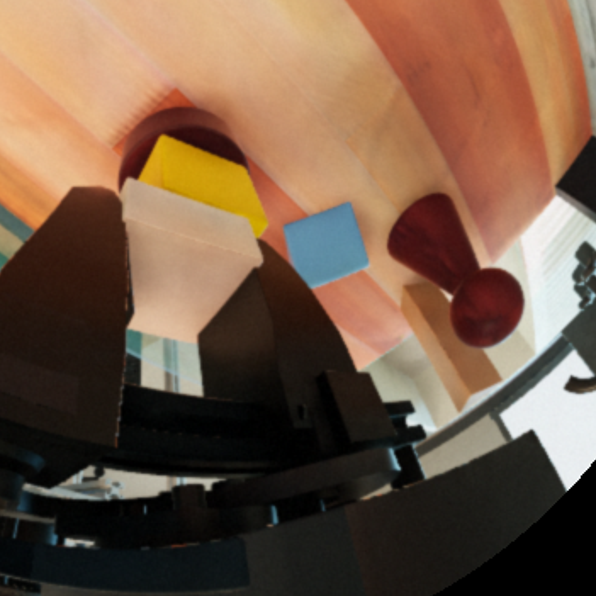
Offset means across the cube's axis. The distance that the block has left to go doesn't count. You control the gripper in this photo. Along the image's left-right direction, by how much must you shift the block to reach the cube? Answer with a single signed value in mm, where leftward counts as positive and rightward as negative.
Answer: -7 mm
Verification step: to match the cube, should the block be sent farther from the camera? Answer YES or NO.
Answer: YES
